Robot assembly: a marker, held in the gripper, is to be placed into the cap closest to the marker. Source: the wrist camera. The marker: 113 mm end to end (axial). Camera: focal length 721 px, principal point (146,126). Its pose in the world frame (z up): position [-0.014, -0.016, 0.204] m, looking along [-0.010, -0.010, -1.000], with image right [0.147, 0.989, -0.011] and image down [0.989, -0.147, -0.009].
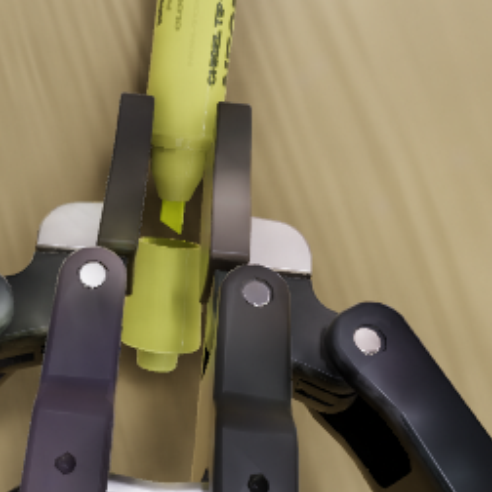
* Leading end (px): (174,232)
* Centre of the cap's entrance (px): (170,243)
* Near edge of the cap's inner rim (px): (169,247)
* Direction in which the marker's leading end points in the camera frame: [-0.11, 0.99, 0.12]
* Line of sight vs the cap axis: 82°
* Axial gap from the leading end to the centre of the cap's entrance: 3 mm
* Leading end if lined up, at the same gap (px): (171,230)
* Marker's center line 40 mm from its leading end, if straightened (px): (195,53)

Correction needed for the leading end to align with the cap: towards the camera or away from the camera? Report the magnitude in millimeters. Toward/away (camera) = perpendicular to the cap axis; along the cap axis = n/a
Can't tell exactly from this view: probably between 4 mm towards and 9 mm away. A closer look or another angle would help.

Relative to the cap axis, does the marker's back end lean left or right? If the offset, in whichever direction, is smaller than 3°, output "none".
none

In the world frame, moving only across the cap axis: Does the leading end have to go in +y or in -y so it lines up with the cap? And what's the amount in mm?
0 mm

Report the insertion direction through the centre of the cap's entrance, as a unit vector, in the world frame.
[0.97, -0.26, 0.00]

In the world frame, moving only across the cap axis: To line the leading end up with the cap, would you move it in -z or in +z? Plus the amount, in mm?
Can't tell exactly from this view: probably between 9 mm -z and 4 mm +z. A closer look or another angle would help.

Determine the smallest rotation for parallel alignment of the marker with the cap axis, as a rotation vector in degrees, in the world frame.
[-2, -7, 0]

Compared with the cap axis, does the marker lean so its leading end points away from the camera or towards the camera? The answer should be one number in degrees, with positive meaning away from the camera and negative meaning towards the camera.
8

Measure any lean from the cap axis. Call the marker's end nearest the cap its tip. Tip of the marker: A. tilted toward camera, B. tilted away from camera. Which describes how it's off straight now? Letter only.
B

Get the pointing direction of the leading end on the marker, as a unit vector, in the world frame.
[0.96, -0.25, -0.13]
